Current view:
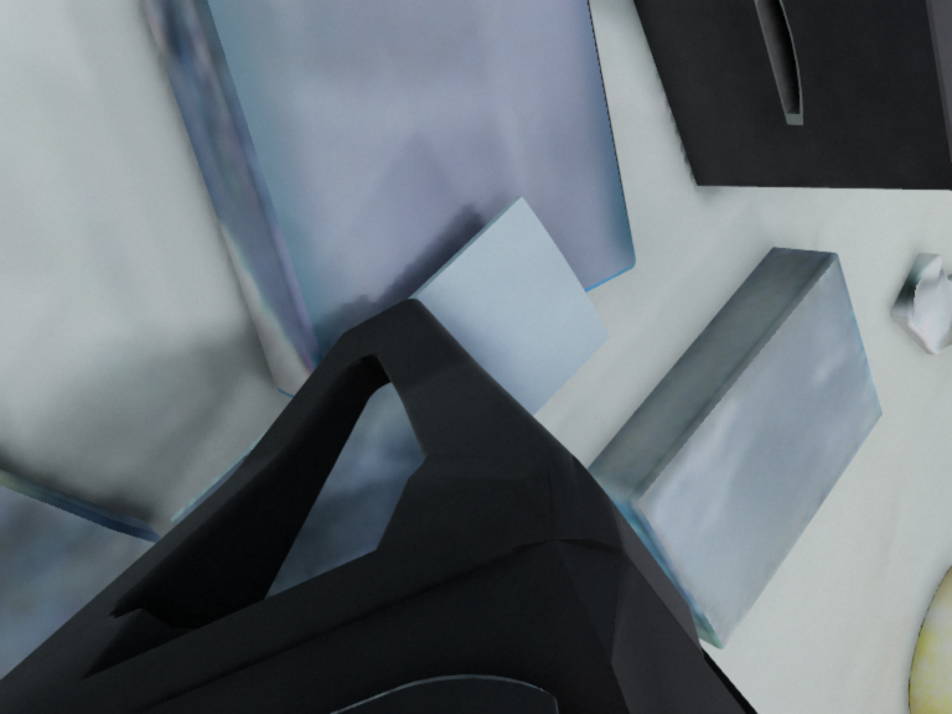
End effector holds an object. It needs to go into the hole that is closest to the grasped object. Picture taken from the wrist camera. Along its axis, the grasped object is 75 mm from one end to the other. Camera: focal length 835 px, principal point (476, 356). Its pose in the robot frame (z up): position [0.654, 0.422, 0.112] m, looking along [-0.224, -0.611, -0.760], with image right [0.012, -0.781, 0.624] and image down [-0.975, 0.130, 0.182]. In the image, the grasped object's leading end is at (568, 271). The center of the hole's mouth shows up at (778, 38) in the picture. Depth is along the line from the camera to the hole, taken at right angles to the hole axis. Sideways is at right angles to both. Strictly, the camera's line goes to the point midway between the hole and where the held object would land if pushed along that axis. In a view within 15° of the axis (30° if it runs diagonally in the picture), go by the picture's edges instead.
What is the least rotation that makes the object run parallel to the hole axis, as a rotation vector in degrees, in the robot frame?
[9, 6, -7]
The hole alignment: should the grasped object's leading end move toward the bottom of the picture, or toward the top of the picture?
up
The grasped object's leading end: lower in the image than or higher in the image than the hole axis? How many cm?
lower, 0.41 cm
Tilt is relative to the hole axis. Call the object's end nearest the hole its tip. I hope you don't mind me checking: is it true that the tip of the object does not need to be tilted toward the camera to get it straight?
Yes
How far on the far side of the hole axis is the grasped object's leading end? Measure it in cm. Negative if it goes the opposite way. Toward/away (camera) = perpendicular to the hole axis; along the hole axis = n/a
-0.04
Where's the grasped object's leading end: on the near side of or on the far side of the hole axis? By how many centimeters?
near side, 0.04 cm
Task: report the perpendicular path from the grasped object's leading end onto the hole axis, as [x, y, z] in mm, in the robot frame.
[2.6, 1.7, -2.6]
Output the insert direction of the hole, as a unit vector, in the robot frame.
[0.55, -0.84, 0.00]
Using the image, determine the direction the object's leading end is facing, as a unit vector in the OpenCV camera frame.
[0.71, -0.68, 0.18]
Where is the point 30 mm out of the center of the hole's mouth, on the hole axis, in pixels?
(700, 112)
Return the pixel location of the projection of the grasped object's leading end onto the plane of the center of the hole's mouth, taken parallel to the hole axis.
(792, 50)
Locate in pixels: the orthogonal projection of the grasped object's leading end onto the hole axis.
(551, 255)
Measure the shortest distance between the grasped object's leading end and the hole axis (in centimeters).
0.41 cm
